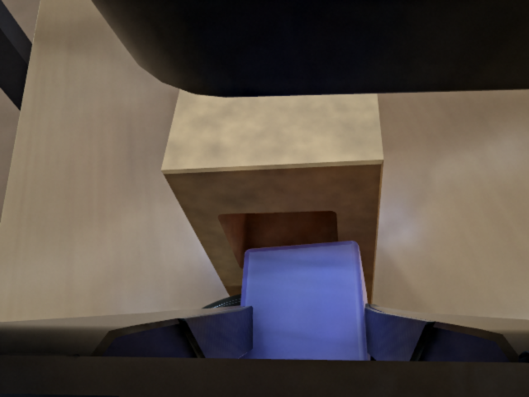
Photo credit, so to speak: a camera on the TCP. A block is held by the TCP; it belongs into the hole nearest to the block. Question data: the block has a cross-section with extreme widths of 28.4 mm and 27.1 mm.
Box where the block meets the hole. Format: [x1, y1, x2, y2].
[160, 127, 430, 397]
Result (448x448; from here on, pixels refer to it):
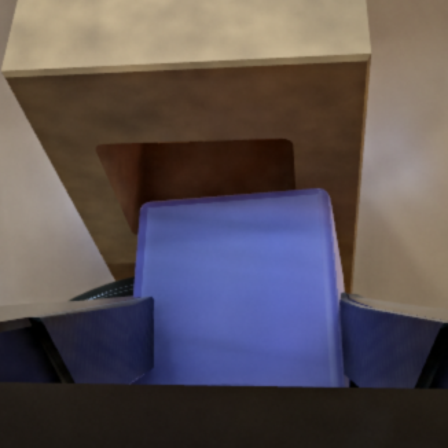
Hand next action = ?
Roll the block 5° clockwise, as seen from its tail end. Shift the block 6.9 mm to the left and 3.3 mm nearer to the camera. Then push it straight in.
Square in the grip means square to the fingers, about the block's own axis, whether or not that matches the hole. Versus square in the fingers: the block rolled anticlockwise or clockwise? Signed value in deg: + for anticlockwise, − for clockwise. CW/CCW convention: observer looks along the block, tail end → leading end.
9
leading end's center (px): (247, 237)
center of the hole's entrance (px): (203, 192)
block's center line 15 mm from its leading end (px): (248, 331)
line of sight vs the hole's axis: 61°
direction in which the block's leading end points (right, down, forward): [0.05, -0.81, 0.58]
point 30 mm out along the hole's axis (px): (194, 389)
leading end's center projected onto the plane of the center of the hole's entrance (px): (247, 204)
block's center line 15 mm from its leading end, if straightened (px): (246, 332)
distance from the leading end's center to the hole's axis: 7.7 mm
